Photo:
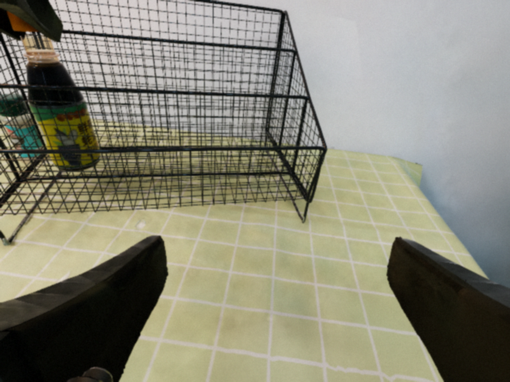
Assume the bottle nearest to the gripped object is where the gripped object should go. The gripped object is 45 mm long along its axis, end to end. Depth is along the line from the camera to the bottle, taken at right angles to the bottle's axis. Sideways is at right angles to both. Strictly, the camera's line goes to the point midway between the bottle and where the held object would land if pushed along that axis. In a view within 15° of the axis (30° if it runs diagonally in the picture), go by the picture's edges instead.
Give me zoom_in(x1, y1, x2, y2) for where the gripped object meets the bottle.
zoom_in(0, 0, 100, 100)
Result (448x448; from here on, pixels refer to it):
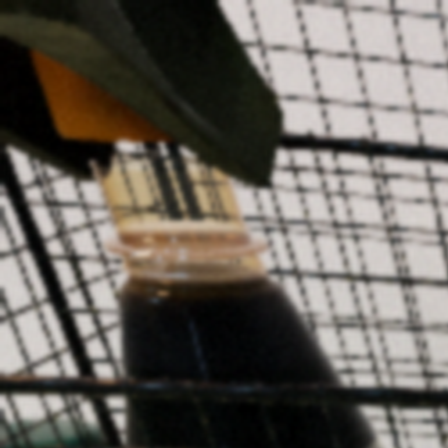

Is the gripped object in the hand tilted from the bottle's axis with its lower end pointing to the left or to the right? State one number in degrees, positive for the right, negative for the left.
1

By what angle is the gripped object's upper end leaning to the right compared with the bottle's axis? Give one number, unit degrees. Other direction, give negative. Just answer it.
-1

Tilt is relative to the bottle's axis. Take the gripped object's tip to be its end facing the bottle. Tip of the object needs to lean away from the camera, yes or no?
Yes

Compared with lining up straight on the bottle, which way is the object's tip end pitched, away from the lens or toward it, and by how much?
Toward the lens, 3°

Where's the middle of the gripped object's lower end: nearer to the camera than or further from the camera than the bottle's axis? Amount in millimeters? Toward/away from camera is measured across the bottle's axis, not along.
Hard to tell from this view: probably between 14.0 mm nearer and 4.0 mm further. I'd look again from closer, or from another side.
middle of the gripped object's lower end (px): (149, 136)
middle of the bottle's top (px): (183, 230)
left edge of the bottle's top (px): (113, 230)
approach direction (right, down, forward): [-0.10, 0.80, 0.59]
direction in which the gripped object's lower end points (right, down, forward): [-0.05, 0.82, 0.57]
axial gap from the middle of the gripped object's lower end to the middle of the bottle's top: 19.9 mm
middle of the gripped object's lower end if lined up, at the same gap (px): (149, 132)
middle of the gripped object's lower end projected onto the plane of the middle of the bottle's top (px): (184, 234)
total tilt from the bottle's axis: 3 degrees
